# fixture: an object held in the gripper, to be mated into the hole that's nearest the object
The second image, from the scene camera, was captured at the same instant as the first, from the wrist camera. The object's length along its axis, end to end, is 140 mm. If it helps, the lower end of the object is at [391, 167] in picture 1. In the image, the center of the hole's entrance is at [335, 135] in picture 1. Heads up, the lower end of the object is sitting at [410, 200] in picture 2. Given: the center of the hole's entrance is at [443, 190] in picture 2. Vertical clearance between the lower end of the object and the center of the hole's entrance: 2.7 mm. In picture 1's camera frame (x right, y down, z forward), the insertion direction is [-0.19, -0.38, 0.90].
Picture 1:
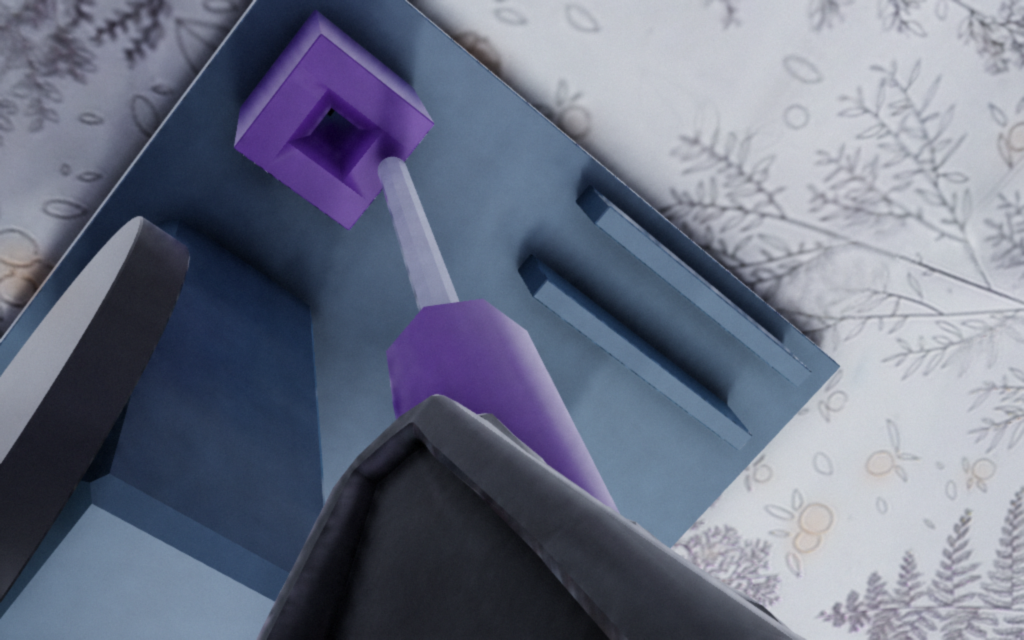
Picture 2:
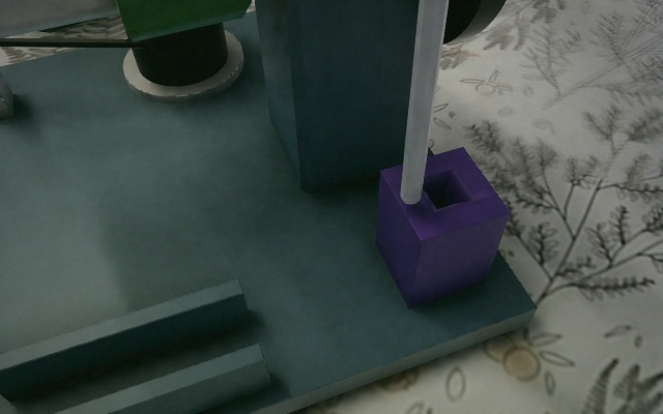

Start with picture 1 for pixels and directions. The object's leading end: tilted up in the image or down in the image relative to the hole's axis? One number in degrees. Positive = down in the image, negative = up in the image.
-1

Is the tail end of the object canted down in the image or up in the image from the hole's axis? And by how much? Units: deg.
1° down

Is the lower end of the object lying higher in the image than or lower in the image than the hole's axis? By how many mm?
5.7 mm lower
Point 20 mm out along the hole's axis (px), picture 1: [341, 163]
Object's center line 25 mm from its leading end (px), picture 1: [405, 208]
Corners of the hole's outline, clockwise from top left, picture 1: [329, 92], [379, 130], [341, 177], [291, 141]
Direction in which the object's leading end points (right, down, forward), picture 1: [-0.19, -0.39, 0.90]
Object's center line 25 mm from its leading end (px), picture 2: [418, 129]
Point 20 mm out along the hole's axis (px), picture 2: [454, 136]
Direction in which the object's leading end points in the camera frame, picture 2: [0.03, 0.63, 0.77]
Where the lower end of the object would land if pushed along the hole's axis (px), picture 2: [409, 207]
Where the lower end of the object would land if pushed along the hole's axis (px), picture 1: [389, 163]
